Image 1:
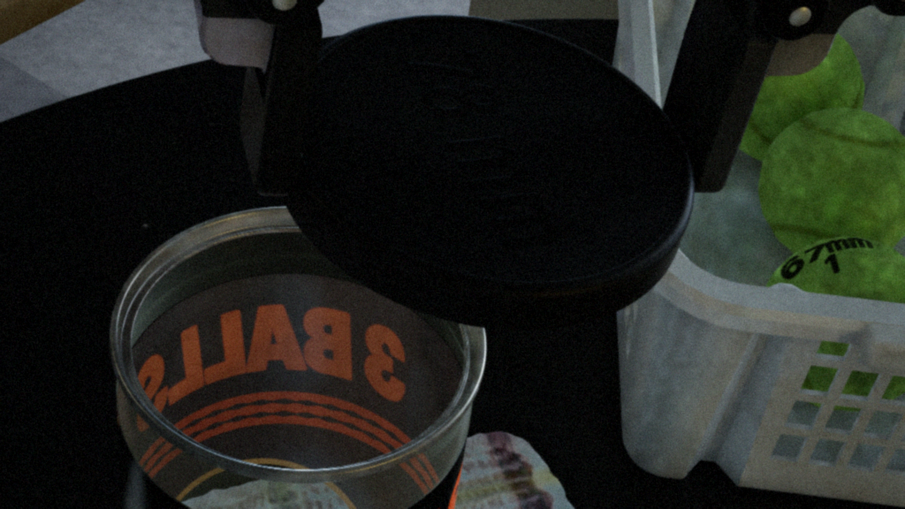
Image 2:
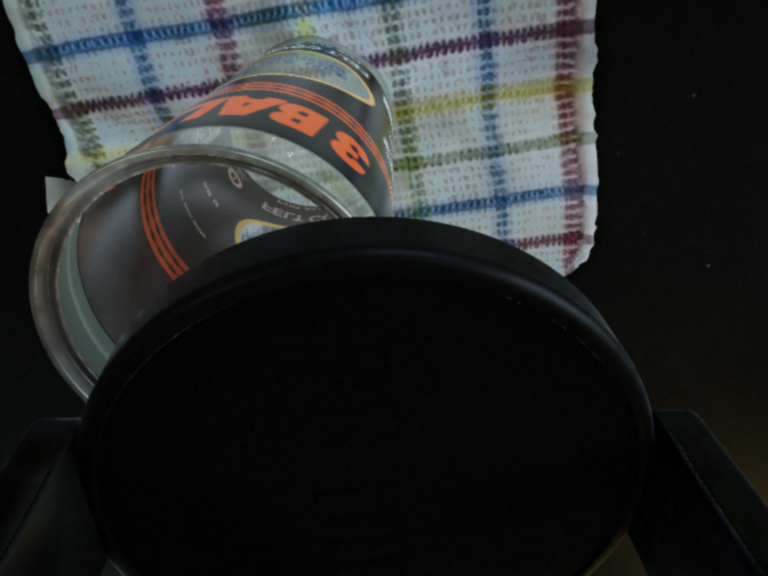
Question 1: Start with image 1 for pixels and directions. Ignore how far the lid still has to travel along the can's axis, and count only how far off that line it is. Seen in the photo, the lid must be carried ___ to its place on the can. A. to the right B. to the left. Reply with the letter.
B
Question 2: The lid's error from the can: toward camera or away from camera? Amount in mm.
Away from camera, 9.7 mm.
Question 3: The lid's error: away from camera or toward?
Away from the camera.
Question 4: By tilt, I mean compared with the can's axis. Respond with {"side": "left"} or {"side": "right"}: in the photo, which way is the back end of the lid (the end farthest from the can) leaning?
{"side": "right"}
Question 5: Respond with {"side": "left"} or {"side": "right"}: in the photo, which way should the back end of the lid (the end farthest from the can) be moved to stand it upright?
{"side": "left"}
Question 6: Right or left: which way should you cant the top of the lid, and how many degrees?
Left, 4 degrees
